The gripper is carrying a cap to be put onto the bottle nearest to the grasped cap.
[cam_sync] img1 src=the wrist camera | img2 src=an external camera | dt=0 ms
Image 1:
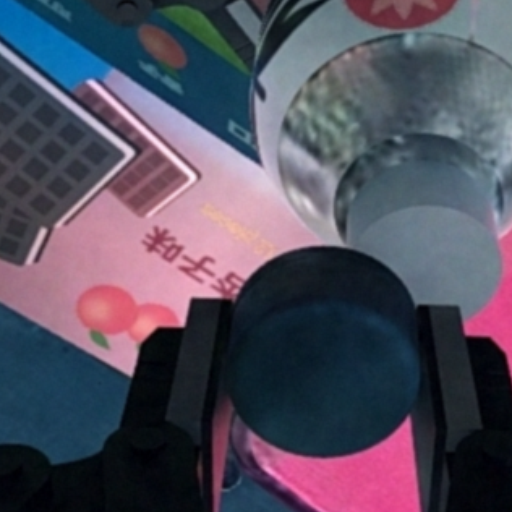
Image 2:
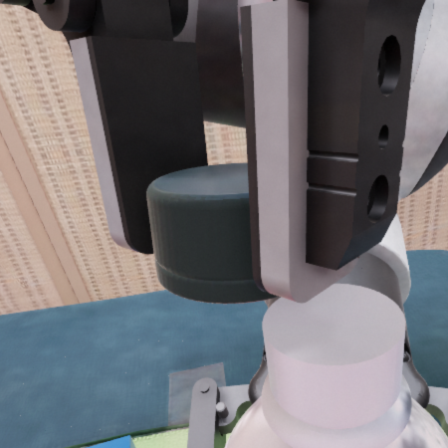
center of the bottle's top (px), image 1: (425, 271)
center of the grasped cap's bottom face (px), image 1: (324, 326)
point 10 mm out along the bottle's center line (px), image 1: (428, 305)
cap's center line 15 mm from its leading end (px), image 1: (323, 376)
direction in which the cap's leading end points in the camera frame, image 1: [-0.01, -0.50, 0.87]
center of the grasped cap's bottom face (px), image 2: (240, 267)
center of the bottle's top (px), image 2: (331, 318)
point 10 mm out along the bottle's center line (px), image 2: (330, 272)
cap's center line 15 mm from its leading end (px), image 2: (234, 190)
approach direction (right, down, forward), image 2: [0.10, 0.87, 0.49]
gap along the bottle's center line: 9.3 mm
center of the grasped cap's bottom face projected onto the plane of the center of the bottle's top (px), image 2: (245, 307)
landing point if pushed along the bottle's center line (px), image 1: (324, 293)
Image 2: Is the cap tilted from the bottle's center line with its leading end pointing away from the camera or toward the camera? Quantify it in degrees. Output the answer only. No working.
toward, 4 degrees
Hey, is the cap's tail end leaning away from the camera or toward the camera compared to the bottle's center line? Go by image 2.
away
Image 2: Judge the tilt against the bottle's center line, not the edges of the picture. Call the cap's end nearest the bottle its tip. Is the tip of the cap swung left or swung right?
It's swung left.
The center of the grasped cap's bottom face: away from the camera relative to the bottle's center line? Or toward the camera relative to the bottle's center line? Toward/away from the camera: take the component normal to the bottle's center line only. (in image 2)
away
